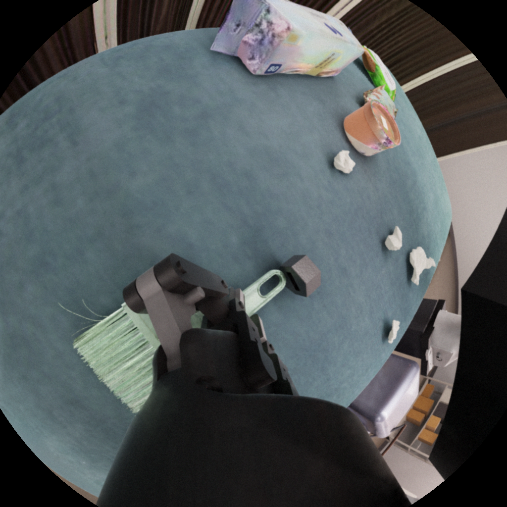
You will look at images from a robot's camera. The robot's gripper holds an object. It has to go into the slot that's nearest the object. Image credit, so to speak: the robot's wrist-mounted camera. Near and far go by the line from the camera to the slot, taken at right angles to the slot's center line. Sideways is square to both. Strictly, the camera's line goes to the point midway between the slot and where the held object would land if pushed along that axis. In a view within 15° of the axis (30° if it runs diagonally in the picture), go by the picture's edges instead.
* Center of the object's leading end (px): [282, 274]
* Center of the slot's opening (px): [293, 281]
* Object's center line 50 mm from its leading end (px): [240, 307]
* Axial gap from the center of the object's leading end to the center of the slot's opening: 1.6 mm
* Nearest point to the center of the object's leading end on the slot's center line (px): [292, 282]
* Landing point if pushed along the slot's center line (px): [284, 273]
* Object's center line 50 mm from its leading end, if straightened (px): [239, 306]
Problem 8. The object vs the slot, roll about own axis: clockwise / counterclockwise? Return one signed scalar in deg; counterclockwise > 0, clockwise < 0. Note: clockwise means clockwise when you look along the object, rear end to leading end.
+2
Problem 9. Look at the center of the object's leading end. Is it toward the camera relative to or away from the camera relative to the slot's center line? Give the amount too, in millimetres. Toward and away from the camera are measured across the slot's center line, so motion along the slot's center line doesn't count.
Hard to tell from this view: probably between 1.0 mm toward and 9.0 mm away. A closer look or another angle would help.
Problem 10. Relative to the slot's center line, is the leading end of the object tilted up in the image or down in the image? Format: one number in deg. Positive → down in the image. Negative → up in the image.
-1
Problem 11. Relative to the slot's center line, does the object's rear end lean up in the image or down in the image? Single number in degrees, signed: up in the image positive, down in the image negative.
-1
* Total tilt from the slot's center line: 2°
